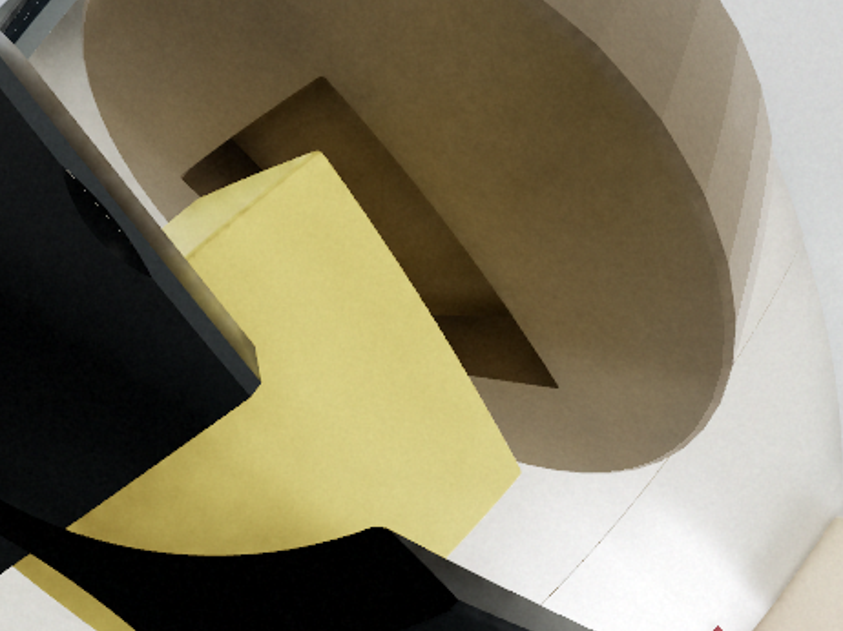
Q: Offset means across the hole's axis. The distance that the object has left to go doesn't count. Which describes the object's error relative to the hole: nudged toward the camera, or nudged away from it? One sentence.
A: It's nudged away from the camera.
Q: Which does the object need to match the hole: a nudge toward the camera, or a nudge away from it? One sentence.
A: It needs a nudge toward the camera.
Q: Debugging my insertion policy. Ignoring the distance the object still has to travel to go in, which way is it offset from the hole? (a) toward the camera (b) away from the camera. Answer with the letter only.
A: b
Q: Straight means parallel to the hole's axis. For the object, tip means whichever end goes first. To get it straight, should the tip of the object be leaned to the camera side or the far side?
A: Lean it 3° to the far side.
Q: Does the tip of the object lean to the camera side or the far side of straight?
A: It leans to the camera side, by 3°.
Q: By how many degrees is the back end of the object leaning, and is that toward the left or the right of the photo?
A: 9°, toward the left.
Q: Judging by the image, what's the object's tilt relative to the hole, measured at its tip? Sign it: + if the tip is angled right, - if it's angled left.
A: 9°
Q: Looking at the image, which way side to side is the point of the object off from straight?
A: Right
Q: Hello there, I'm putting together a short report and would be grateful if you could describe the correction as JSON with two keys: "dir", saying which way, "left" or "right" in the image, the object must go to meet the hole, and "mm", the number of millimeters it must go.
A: {"dir": "left", "mm": 4.8}
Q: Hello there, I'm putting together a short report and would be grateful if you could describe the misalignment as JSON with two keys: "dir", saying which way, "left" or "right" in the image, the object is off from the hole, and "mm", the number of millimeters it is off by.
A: {"dir": "right", "mm": 4.8}
